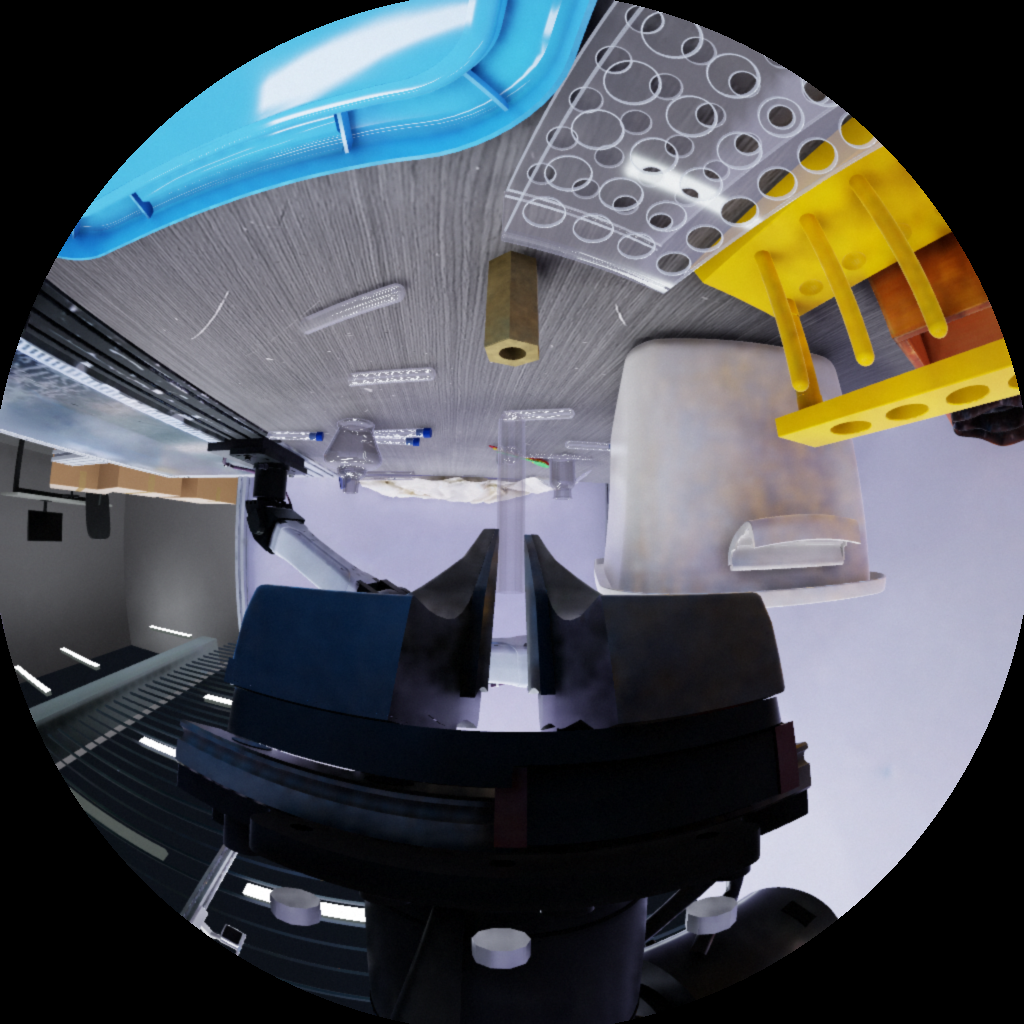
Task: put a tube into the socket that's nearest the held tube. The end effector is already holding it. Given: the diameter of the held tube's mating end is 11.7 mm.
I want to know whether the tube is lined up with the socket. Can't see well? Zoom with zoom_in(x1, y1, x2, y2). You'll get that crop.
zoom_in(360, 290, 590, 520)
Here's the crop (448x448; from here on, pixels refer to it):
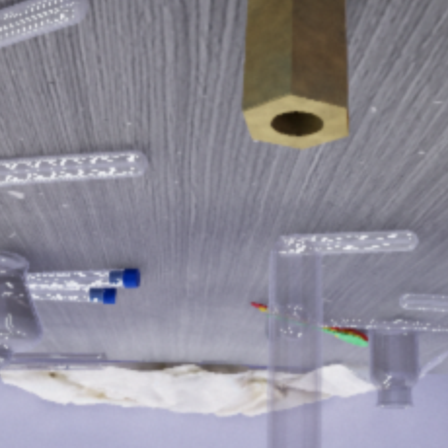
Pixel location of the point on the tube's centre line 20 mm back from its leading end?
(295, 319)
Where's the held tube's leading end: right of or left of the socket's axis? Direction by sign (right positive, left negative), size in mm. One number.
+0.2
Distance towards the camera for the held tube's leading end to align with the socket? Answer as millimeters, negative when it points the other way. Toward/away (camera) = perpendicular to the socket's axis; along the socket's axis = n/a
+0.5
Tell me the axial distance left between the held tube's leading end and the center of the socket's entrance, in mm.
29.0
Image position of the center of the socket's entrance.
(297, 124)
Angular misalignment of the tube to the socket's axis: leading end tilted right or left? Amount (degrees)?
0.1° left
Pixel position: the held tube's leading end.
(296, 235)
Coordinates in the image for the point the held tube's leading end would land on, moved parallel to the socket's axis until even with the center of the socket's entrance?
(298, 125)
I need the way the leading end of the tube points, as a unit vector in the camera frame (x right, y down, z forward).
[0.01, -0.99, 0.11]
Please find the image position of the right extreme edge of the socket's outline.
(323, 124)
